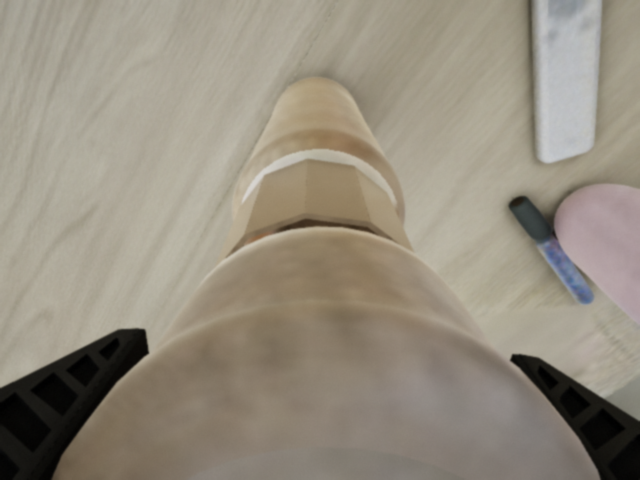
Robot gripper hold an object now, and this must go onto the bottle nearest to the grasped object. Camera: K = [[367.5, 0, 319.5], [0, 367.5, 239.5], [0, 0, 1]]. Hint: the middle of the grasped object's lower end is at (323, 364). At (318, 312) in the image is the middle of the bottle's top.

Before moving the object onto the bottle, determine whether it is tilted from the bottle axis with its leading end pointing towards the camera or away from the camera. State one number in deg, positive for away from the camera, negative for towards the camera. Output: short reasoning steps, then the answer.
Leading end at (323, 364)
20 mm back along its center line: (323, 437)
If it were straight, that would be at (325, 454)
The difference has a component of 14.3 px towards the camera
At about 3.4 px/mm, that's 14.3 / 3.4 = 4.2 mm
Its back end leans asin(4.2 / 20) = 12° that way, so its leading end points away from the camera
Answer: +12
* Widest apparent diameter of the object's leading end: 290 px
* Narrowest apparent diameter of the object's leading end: 247 px
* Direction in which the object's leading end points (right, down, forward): [0.00, -0.30, 0.95]
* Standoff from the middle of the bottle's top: 17.3 mm
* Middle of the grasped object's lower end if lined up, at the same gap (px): (319, 364)
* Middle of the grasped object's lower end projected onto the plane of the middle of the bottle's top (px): (321, 312)
